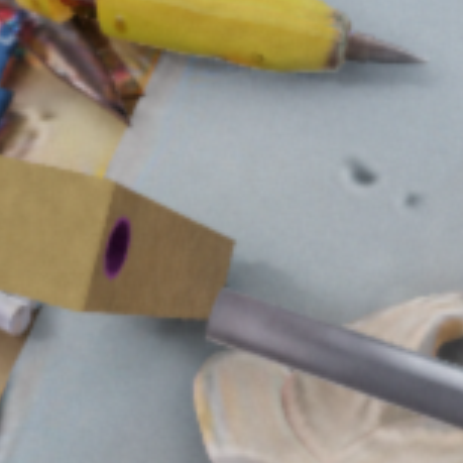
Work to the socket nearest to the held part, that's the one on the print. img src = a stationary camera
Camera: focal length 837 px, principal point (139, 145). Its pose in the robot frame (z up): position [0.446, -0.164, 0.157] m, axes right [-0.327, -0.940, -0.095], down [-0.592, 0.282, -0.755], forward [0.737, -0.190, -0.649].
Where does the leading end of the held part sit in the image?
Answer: (214, 312)

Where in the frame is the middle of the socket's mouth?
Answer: (117, 247)

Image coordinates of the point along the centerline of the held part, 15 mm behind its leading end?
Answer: (328, 352)

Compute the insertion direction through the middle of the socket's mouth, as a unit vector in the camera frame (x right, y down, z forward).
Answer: [-0.92, -0.18, 0.35]

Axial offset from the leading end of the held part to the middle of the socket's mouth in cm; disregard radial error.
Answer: 1.76 cm

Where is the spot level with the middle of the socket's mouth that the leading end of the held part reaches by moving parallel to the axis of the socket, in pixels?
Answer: (92, 280)

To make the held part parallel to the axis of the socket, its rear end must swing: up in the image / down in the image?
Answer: up

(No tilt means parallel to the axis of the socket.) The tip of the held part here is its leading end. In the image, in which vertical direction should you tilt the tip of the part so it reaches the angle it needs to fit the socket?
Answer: Down

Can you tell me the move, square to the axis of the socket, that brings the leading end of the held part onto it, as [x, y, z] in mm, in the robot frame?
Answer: [6.1, -5.4, -1.9]

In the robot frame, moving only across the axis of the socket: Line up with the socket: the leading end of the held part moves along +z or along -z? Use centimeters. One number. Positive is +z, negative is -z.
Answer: -0.19

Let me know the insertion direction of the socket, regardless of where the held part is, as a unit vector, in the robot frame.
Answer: [0.66, 0.75, 0.00]

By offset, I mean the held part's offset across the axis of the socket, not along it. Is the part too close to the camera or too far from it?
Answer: Too close

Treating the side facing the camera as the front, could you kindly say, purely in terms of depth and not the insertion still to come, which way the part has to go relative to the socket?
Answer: Toward the back

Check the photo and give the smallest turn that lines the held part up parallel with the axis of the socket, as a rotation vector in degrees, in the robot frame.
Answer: [-3, 3, 2]
